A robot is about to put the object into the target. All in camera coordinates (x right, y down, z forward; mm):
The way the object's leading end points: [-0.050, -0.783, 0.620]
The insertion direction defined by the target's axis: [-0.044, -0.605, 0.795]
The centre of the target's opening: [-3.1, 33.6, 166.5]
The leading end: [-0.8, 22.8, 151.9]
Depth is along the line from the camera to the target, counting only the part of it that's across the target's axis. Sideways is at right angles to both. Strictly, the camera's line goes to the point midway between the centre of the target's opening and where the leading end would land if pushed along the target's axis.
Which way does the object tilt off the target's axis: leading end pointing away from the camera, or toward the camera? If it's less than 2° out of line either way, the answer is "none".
Toward
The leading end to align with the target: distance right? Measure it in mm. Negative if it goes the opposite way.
-2.5
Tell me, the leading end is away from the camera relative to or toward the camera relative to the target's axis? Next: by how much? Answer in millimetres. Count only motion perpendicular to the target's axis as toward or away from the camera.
Toward, 17.4 mm
